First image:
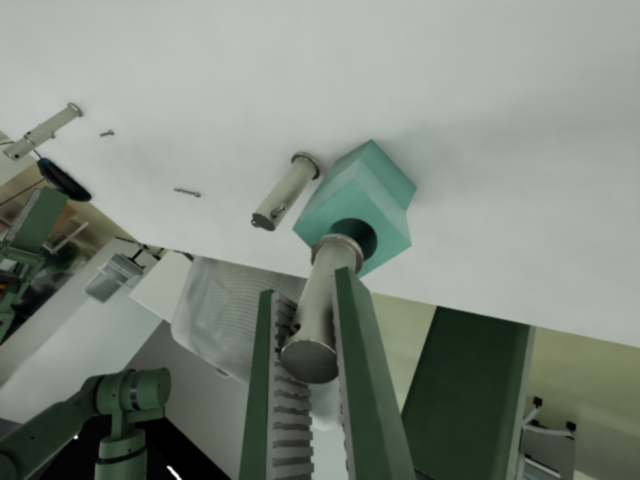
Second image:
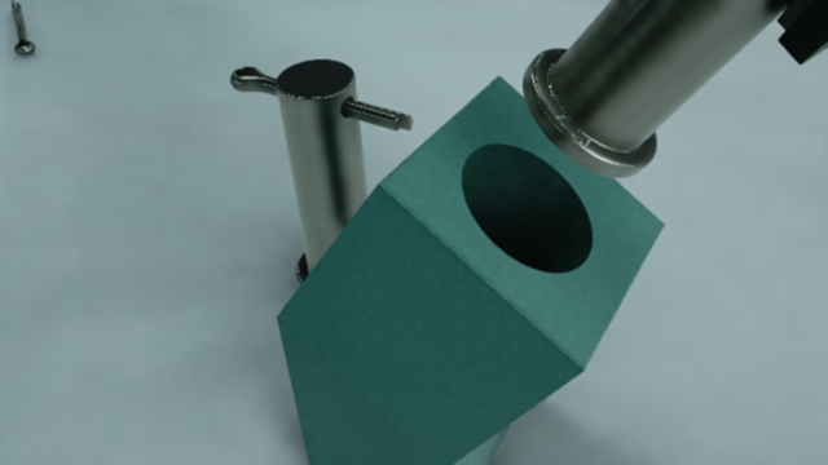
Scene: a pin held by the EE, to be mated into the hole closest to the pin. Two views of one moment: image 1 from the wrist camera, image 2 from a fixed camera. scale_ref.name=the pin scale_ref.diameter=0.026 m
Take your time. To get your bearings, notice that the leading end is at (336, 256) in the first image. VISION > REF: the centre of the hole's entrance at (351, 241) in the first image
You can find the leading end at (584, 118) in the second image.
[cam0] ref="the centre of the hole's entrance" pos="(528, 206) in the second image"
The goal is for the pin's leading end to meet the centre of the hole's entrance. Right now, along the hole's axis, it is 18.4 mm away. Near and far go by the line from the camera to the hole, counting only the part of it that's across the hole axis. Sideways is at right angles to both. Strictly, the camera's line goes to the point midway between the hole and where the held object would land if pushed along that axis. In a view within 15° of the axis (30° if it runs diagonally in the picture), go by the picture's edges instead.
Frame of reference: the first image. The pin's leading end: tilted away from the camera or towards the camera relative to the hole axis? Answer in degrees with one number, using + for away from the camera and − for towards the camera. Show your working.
Leading end at (336, 256)
50 mm back along its center line: (319, 327)
If it were straight, that would be at (319, 328)
The difference has a component of 0.9 px towards the camera
At about 2.08 px/mm, that's 0.9 / 2.08 = 0.4 mm
Its rear end leans asin(0.4 / 50) = 0° that way
Answer: 0

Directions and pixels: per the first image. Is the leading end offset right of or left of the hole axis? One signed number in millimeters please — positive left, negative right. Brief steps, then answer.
Leading end at (336, 256), hole at (351, 241)
Gap along the axis ≈ 18.4 mm
Pushed straight in, it lands at (341, 239)
Its miss has a component of 10.4 px left
Scale that way ≈ 1.83 px/mm
Offset = 10.4 / 1.83 = 5.7 mm
Answer: 5.7
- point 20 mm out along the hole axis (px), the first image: (347, 260)
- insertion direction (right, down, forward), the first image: [0.17, -0.46, 0.87]
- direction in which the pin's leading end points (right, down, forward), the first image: [0.17, -0.45, 0.87]
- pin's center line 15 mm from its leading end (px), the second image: (643, 57)
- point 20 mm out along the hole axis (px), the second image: (597, 137)
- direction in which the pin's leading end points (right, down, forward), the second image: [-0.48, 0.55, 0.68]
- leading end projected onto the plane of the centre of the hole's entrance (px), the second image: (523, 181)

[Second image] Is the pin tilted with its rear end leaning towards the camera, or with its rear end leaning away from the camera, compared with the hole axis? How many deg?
away, 1°

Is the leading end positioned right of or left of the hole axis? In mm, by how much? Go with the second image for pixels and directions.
left, 3.8 mm

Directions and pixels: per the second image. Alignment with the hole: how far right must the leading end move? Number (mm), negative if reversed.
3.8
